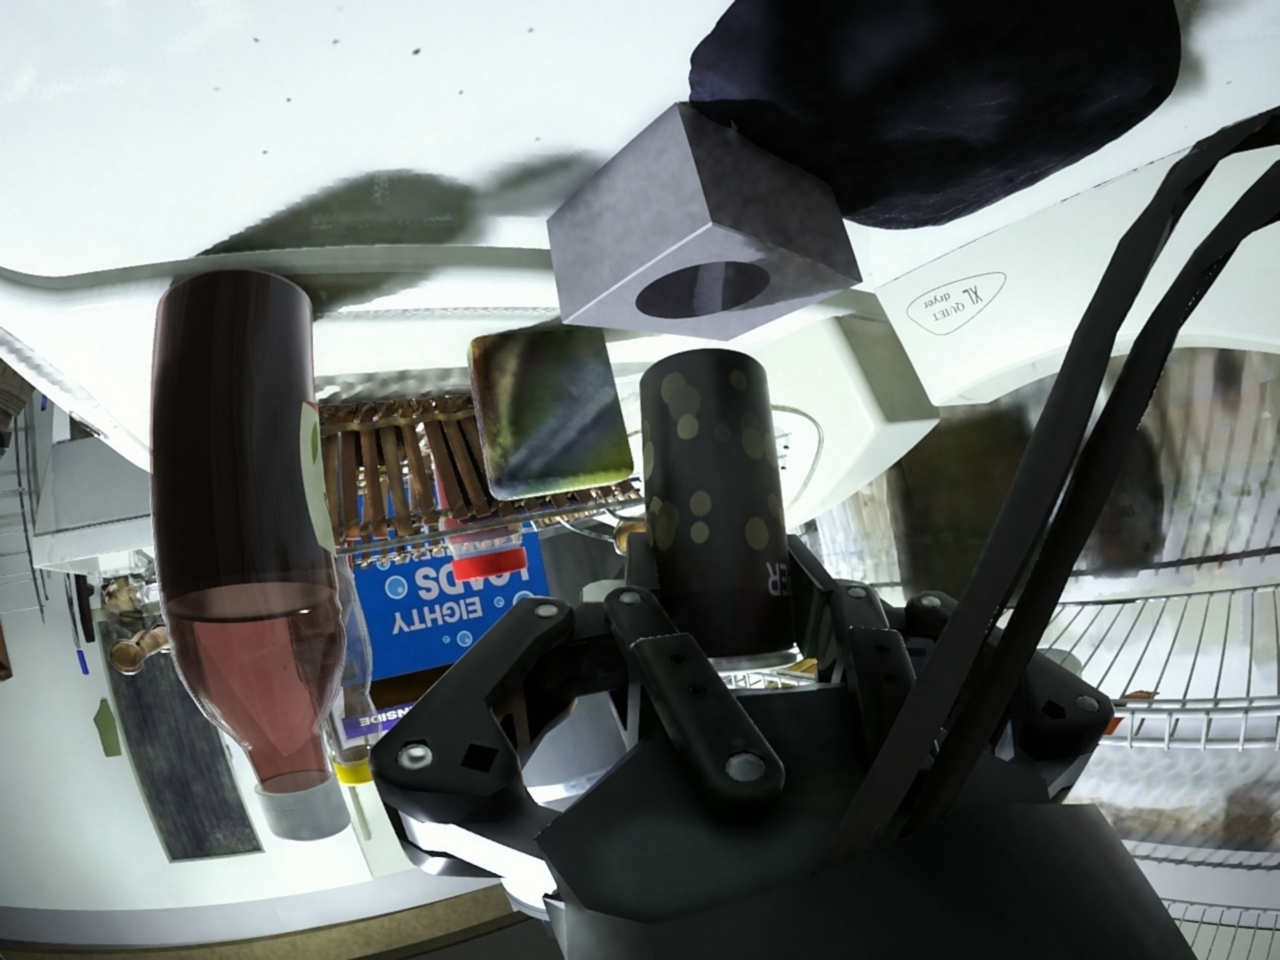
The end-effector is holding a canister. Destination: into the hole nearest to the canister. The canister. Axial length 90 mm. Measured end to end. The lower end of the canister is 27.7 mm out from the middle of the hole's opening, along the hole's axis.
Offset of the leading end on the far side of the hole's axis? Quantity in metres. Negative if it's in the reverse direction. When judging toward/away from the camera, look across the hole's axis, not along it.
0.0000

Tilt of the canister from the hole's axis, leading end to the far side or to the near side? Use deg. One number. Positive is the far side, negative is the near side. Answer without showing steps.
13

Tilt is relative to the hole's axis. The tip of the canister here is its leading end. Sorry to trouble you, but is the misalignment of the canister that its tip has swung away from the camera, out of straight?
Yes

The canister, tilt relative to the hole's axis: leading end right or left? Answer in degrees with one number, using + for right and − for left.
5

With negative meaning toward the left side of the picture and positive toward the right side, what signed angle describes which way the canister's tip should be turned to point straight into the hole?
-5°

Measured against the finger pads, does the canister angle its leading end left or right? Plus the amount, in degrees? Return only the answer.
4° left
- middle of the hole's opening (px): (703, 292)
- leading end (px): (702, 375)
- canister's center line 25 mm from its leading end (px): (710, 449)
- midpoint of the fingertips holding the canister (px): (710, 557)
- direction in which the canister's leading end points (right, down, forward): [-0.06, -0.96, 0.28]
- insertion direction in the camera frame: [-0.19, -0.98, 0.07]
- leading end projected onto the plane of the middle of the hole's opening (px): (684, 296)
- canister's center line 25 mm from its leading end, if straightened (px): (718, 452)
